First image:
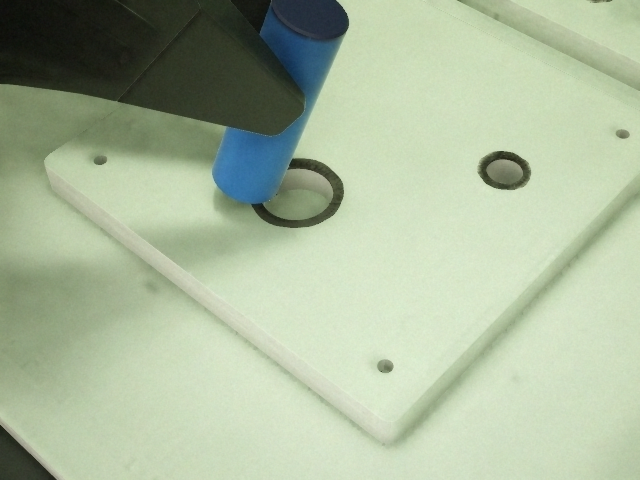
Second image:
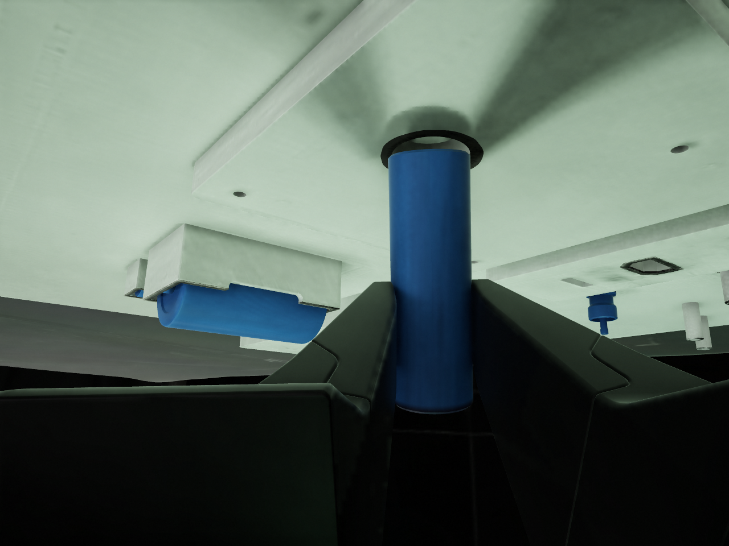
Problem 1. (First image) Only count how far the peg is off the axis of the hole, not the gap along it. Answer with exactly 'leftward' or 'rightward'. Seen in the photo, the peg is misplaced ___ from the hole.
leftward
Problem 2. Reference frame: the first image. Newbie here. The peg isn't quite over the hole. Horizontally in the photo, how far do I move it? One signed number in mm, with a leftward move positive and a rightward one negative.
-11.6 mm
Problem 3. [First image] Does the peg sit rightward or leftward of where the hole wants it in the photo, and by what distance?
Leftward, 11.6 mm
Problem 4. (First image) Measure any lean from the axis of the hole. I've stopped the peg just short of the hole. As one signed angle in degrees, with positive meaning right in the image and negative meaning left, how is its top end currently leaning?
19.7°
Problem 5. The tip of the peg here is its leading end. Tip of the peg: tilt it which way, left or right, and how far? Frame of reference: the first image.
19.7° to the right
